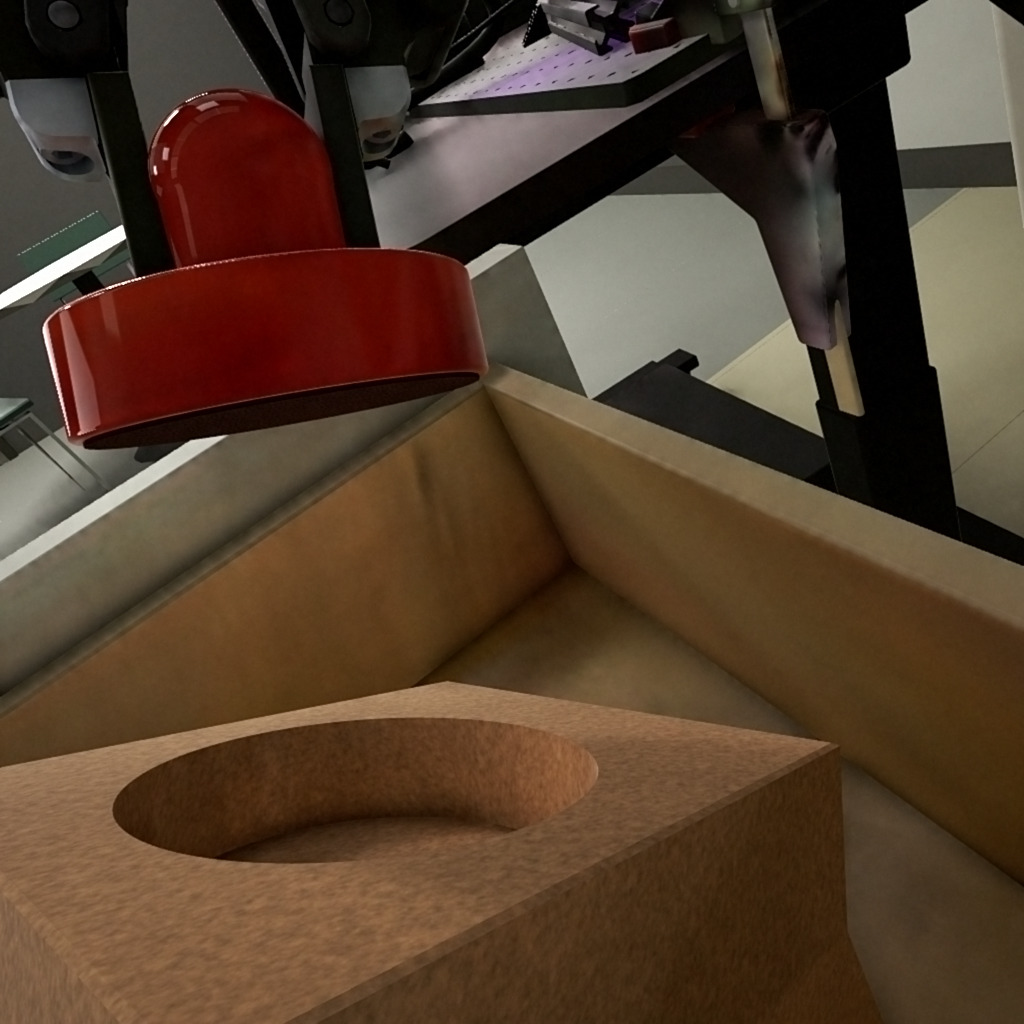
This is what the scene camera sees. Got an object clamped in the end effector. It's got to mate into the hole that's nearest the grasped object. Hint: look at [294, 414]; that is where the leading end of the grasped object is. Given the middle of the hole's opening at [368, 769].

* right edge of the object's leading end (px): [486, 380]
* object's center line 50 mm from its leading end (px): [234, 139]
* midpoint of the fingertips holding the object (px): [266, 296]
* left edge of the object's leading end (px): [80, 451]
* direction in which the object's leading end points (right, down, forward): [0.19, 0.98, 0.11]
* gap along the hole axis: 62.0 mm
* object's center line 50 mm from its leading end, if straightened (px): [290, 152]
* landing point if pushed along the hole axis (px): [298, 748]
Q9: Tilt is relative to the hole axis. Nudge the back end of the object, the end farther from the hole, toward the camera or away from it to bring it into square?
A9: Away from it
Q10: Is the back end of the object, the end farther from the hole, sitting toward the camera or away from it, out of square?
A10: Toward the camera
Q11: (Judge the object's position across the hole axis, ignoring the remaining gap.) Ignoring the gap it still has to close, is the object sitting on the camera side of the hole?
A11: No
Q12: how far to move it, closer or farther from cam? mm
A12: closer, 17.6 mm
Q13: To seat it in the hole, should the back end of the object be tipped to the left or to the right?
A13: right
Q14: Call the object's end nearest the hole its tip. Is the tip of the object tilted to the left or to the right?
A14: The tip is tilted to the right.
